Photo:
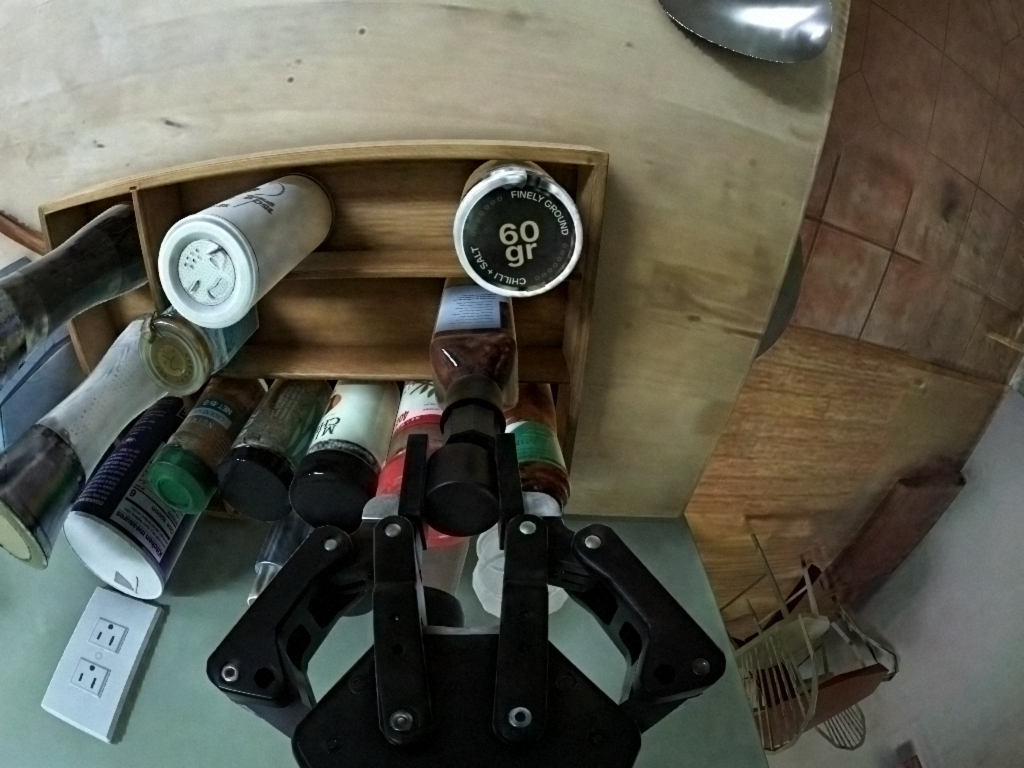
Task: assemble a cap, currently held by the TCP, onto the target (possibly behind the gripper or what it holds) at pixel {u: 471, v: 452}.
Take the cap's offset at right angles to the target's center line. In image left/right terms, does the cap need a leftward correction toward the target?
No
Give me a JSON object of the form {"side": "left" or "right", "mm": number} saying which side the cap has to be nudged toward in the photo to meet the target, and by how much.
{"side": "right", "mm": 3.0}
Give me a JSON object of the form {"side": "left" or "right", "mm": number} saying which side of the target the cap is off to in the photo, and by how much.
{"side": "left", "mm": 3.0}
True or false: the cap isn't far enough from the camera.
False
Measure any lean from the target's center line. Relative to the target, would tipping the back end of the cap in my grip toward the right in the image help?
No
